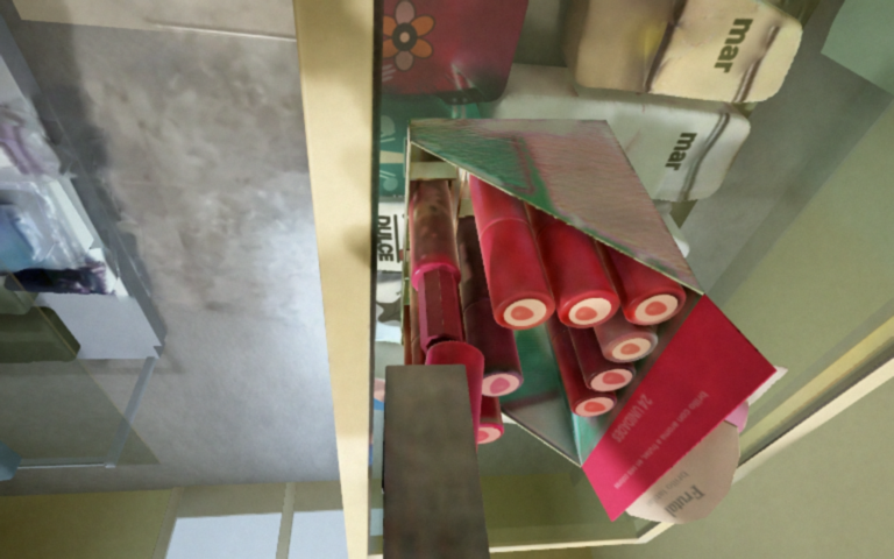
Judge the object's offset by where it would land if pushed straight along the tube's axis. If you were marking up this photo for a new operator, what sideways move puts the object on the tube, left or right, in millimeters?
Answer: Left, 3.6 mm
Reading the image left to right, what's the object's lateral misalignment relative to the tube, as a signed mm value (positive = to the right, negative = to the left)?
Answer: +3.6 mm
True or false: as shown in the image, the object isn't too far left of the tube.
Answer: True
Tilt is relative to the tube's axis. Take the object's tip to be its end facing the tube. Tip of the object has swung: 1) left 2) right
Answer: 2
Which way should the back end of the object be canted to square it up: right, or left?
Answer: It should be canted right.
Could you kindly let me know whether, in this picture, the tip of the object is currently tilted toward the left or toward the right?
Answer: The tip is tilted toward the right.
